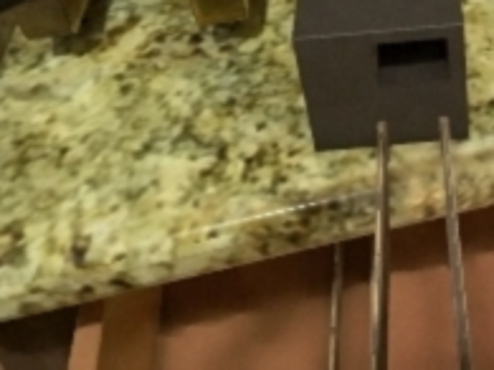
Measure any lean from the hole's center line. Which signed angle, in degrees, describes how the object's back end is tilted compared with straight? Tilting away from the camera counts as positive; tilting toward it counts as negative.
-14°

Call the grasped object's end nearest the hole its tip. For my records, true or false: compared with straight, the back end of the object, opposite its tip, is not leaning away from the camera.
True

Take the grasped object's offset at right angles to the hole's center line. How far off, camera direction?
6.5 mm too far from the camera.

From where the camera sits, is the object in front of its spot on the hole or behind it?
behind

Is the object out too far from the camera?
Yes
